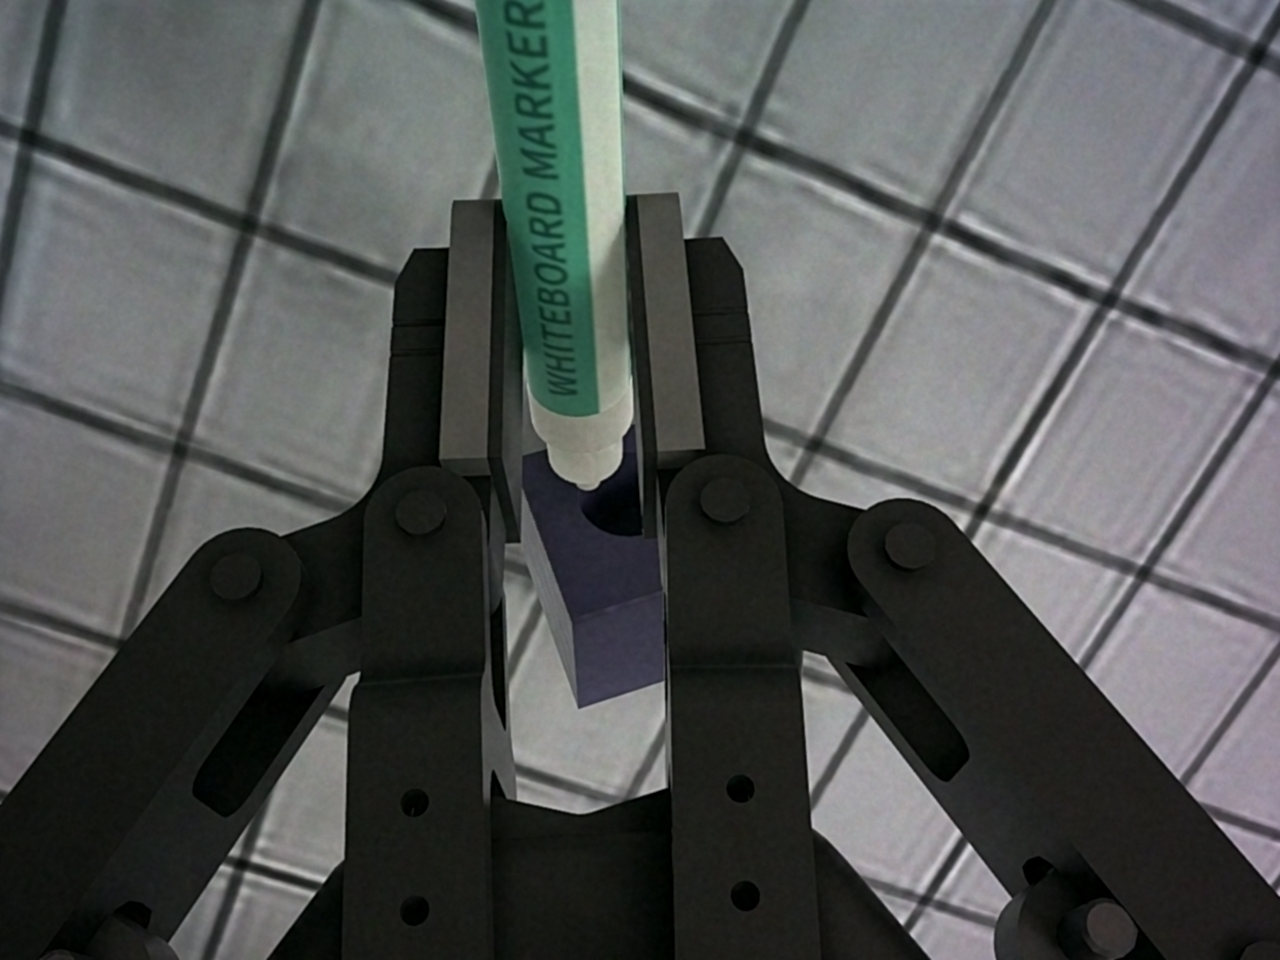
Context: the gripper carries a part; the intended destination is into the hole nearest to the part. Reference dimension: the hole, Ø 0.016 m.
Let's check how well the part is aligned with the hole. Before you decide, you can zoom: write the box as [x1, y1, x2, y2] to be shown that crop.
[460, 330, 750, 620]
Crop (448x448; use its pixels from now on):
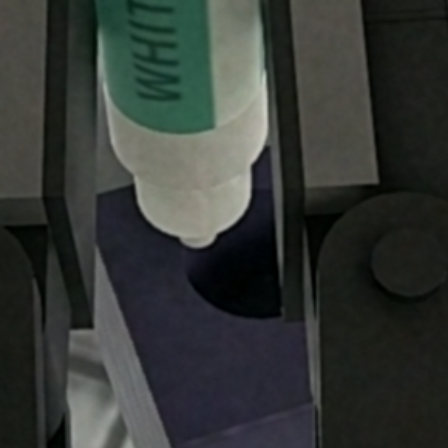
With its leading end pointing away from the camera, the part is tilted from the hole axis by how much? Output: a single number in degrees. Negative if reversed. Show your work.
If it were straight, the part would be seen about 34° from end-on
It's seen about 34° from end-on
Its rear end leans 34 - 34 = 0°
Answer: 0
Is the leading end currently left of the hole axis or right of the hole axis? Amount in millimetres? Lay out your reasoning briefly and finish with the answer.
Leading end at (198, 242), hole at (259, 252)
Gap along the axis ≈ 2.0 mm
Pushed straight in, it lands at (198, 252)
Its miss has a component of 60.6 px left
Scale that way ≈ 9.7 px/mm
Offset = 60.6 / 9.7 = 6.2 mm
Answer: 6.2 mm left
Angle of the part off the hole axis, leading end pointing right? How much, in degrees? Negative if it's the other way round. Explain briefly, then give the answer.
Leading end at (198, 242)
30 mm back along its center line: (182, 53)
If it were straight, that would be at (190, 56)
The difference has a component of 7.8 px left
At about 11.21 px/mm, that's 7.8 / 11.21 = 0.7 mm
Its rear end leans asin(0.7 / 30) = 1° that way, so its leading end points right
Answer: 1
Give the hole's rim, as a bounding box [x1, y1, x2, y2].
[181, 189, 337, 319]
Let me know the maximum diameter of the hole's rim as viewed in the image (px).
156
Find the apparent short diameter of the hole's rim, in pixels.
129
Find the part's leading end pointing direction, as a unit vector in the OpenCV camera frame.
[0.01, 0.57, 0.82]
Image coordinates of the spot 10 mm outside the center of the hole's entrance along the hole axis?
(259, 196)
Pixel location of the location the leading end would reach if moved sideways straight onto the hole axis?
(259, 241)
